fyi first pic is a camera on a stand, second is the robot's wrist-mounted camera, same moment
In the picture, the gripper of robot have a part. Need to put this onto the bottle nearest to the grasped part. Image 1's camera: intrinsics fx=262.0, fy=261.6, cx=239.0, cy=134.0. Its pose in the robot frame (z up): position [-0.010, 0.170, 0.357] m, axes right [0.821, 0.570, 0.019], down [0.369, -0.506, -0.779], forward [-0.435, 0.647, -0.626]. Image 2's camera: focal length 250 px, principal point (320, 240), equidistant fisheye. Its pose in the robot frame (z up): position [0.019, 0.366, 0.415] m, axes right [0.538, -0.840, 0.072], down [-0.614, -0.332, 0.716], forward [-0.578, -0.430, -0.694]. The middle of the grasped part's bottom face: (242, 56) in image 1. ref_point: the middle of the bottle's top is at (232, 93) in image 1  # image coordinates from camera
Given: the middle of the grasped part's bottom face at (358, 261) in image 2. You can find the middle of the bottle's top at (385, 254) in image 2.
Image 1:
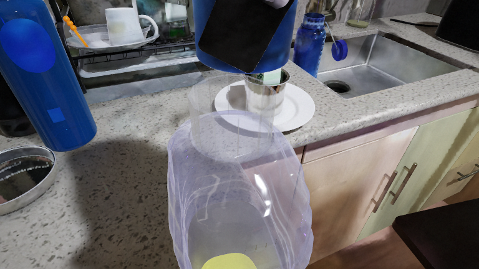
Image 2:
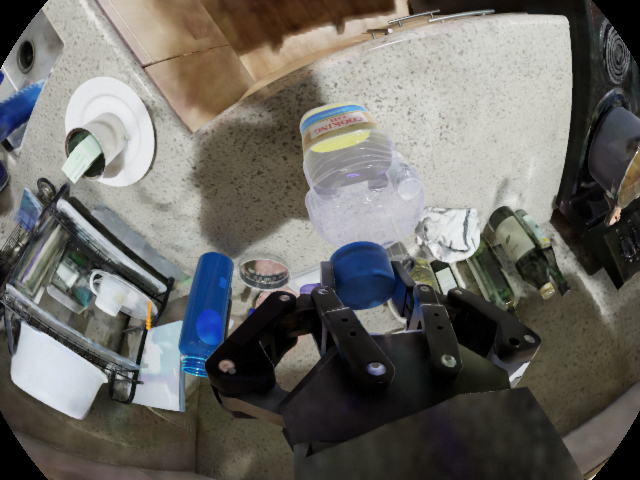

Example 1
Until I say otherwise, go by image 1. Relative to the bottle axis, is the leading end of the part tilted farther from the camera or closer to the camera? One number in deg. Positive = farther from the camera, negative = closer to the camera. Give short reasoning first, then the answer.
Leading end at (242, 56)
10 mm back along its center line: (243, 33)
If it were straight, that would be at (243, 34)
The difference has a component of 0.2 px farther from the camera
At about 0.75 px/mm, that's 0.2 / 0.75 = 0.3 mm
Its tail end leans asin(0.3 / 10) = 2° that way, so its leading end points closer to the camera
Answer: -2

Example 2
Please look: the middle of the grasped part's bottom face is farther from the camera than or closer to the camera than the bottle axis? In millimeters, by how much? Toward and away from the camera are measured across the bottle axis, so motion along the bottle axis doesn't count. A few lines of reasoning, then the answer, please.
Image 1: leading end at (242, 56), bottle at (232, 93)
Image 2: leading end at (358, 261), bottle at (385, 254)
Let g be the gap along the axis, d the offset away from image 1's camera, and s the offset to the right in image 1
s ≈ 4.0 mm
In image 1 it looks 16.9 mm out along the axis: 0.87 g + 0.5 d - 0.01 s = 16.9
In image 2 it looks -18.9 mm across the axis (right is positive): -0.94 d + 0.35 s = -18.9
Solving: g = 7.1 mm, d = 21.6 mm
Answer: 21.6 mm farther
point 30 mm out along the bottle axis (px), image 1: (233, 15)
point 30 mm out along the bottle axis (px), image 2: (395, 289)
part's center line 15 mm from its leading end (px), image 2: (361, 279)
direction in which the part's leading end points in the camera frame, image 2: [-0.05, -0.71, 0.70]
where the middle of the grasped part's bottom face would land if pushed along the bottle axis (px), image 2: (356, 253)
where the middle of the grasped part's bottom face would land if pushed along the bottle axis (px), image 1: (242, 70)

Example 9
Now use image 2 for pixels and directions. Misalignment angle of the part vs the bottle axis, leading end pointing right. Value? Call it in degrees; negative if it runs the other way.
1

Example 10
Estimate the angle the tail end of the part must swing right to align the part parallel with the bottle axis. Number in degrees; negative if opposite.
1
